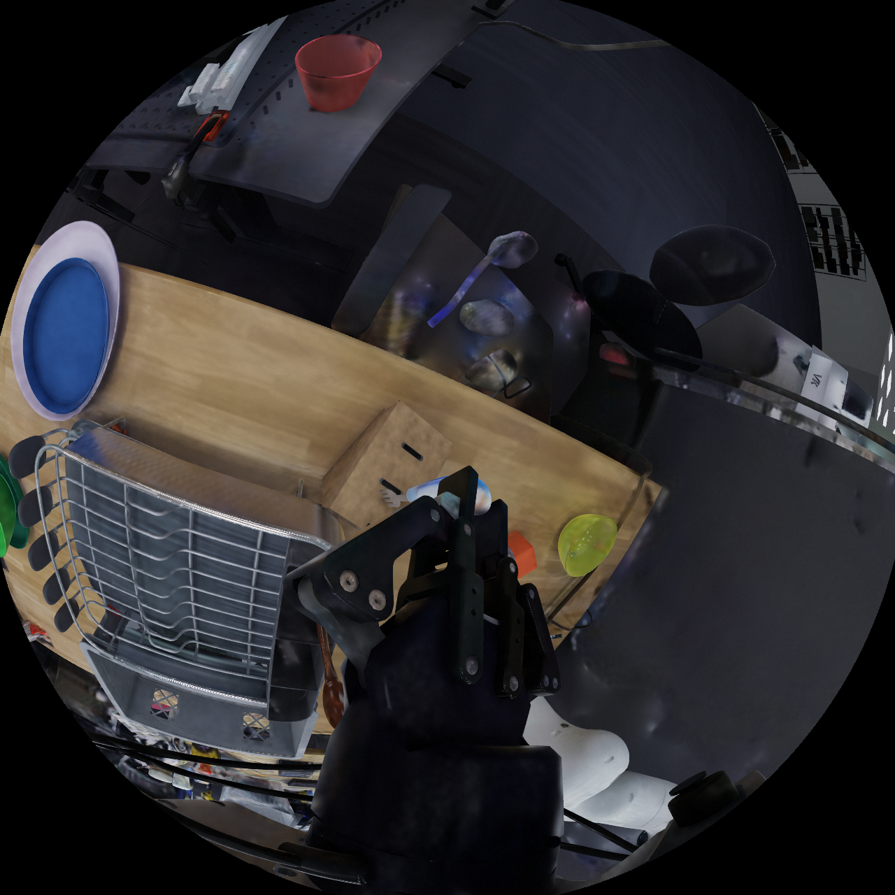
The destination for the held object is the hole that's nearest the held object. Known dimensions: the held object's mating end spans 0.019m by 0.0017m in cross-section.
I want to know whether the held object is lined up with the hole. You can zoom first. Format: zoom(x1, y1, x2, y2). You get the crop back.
zoom(330, 450, 430, 550)
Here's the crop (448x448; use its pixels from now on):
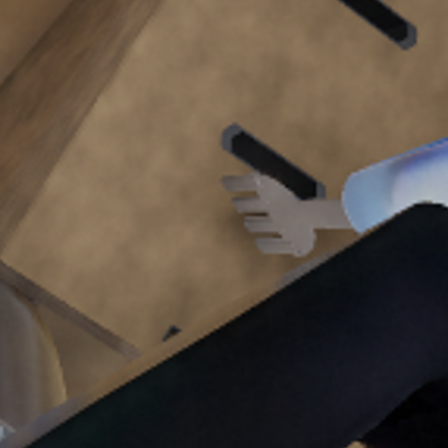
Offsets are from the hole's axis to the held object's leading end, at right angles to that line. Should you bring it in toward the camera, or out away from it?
Out away from it
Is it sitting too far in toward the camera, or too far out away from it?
Too far in toward the camera
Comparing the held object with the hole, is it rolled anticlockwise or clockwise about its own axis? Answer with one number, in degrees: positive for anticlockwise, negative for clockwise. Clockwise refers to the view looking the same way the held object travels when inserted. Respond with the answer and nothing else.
-27
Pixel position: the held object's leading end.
[242, 214]
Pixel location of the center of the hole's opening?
[274, 167]
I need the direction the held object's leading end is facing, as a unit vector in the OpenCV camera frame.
[-0.54, 0.15, 0.83]
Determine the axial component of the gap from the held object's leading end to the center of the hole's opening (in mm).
1.2
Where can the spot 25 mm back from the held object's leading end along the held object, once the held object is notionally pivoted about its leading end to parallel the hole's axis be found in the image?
[288, 214]
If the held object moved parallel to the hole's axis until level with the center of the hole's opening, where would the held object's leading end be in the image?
[240, 214]
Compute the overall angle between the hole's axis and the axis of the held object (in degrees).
1
